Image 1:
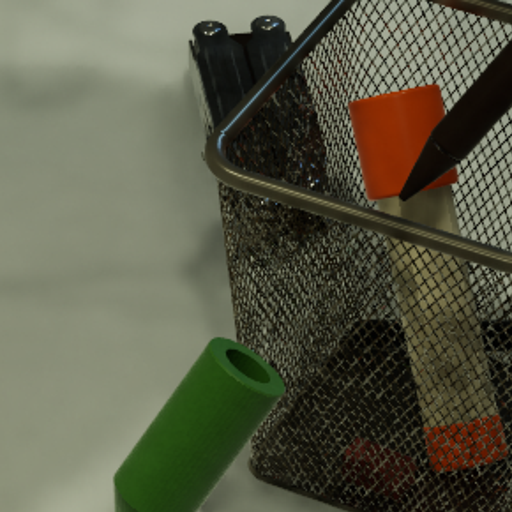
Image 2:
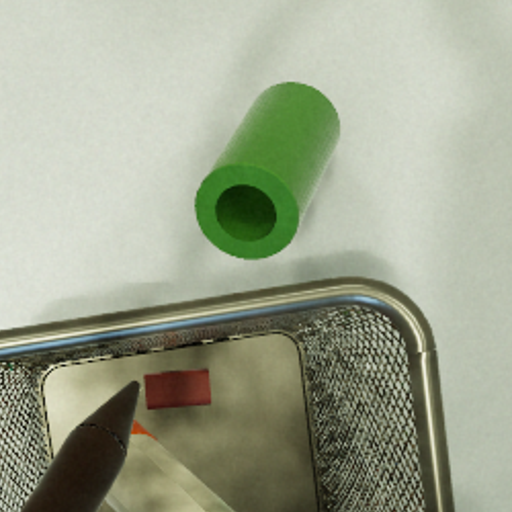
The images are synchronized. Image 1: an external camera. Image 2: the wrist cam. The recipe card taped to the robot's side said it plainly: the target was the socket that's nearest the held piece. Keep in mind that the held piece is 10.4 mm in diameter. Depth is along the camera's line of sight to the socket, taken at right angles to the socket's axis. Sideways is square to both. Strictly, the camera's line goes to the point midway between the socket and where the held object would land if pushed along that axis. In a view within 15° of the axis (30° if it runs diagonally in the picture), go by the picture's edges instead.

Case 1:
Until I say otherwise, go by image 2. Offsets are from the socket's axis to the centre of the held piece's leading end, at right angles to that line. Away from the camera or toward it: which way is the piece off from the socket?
away

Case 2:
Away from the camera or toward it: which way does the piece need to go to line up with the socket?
toward

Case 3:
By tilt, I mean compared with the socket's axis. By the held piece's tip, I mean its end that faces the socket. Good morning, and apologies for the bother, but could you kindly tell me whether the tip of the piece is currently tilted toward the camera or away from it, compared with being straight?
Toward

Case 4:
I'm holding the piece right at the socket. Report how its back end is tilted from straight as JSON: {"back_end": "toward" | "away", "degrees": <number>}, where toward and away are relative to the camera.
{"back_end": "away", "degrees": 6}

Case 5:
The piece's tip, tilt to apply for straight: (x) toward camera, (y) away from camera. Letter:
y

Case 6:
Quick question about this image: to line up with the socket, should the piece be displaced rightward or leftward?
It should be displaced rightward.
